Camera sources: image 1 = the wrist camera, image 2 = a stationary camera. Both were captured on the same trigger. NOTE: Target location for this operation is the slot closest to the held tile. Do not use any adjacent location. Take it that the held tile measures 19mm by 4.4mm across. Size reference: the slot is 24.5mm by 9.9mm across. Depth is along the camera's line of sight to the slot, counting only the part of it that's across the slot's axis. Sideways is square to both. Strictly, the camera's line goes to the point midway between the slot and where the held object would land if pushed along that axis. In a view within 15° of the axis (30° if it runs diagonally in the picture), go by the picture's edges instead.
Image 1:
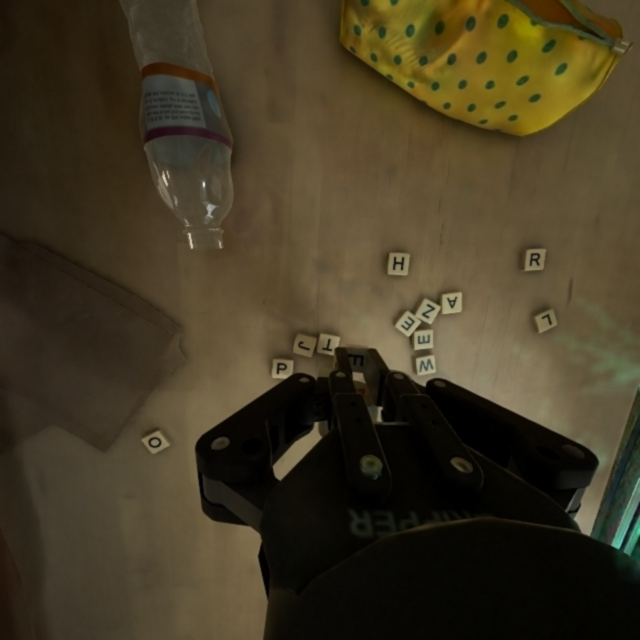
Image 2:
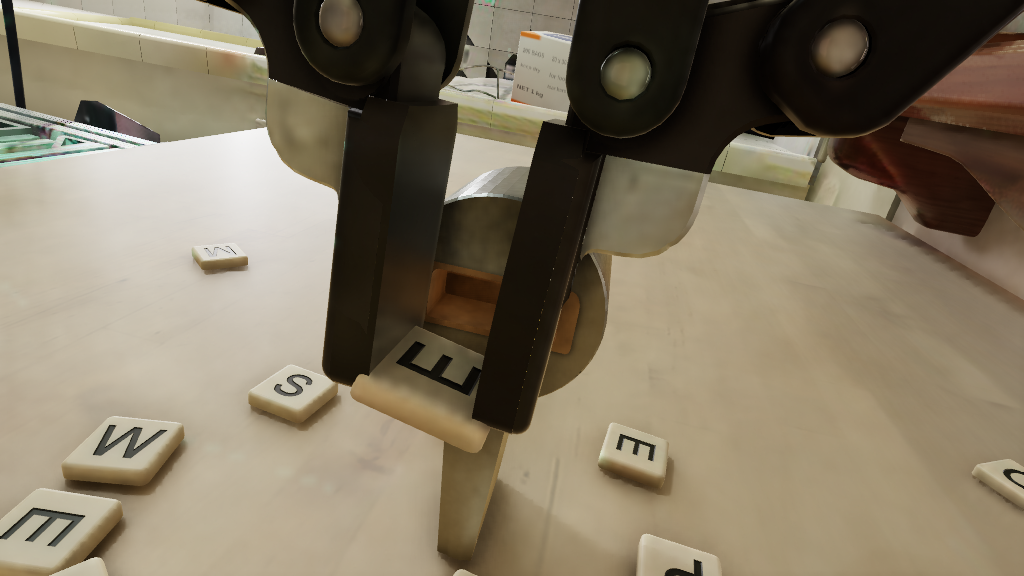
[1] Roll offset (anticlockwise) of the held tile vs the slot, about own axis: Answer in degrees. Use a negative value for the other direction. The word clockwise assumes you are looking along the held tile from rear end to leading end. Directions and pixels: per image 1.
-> -12
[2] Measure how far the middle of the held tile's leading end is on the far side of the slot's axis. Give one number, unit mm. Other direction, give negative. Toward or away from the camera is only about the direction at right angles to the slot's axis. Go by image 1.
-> 3.6
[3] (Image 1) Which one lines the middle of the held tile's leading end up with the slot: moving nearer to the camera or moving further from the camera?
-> nearer
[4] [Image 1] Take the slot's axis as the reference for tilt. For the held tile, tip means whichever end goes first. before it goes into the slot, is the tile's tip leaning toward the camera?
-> no
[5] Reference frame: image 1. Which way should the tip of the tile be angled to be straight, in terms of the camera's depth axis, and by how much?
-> Toward the camera, 4°
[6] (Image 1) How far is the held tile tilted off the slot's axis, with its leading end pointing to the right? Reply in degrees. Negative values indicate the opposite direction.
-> -1
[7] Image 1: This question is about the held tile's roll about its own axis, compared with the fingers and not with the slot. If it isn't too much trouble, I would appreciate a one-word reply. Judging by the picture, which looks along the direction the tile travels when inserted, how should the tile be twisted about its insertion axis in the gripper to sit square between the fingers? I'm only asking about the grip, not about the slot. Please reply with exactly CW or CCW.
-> CCW
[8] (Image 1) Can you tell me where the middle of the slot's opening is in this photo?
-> [349, 391]
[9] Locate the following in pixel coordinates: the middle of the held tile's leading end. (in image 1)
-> [353, 371]
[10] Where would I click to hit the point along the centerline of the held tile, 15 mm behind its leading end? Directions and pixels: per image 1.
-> [355, 351]
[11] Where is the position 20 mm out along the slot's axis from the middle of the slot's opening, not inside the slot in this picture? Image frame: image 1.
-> [351, 364]
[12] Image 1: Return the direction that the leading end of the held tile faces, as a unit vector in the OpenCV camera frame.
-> [-0.05, 0.96, 0.27]
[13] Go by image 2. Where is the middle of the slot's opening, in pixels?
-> [492, 306]
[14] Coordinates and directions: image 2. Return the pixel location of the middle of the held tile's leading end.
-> [456, 354]
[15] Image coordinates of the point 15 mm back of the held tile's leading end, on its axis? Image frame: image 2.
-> [426, 399]
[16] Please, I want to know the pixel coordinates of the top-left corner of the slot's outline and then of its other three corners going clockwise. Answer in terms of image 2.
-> [431, 266], [564, 296], [554, 345], [426, 315]
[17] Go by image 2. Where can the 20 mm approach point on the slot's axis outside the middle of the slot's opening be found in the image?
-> [462, 359]
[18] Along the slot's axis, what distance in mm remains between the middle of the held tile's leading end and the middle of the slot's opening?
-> 13.8 mm
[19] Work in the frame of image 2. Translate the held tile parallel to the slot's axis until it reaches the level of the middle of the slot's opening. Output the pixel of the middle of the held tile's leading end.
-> [478, 318]
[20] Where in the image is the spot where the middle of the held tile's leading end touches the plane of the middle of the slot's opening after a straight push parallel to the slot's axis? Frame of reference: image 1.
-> [351, 389]
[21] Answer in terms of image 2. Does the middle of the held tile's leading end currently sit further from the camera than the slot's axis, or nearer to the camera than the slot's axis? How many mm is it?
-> further, 3.7 mm
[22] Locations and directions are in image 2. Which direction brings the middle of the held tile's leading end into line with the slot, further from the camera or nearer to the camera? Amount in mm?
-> nearer, 3.7 mm
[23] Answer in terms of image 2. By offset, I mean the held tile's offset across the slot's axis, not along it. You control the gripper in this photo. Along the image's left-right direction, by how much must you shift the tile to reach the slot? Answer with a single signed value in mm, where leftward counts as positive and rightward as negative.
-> -1.2 mm
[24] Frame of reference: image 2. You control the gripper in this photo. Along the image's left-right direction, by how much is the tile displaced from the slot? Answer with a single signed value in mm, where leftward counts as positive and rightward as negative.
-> +1.2 mm
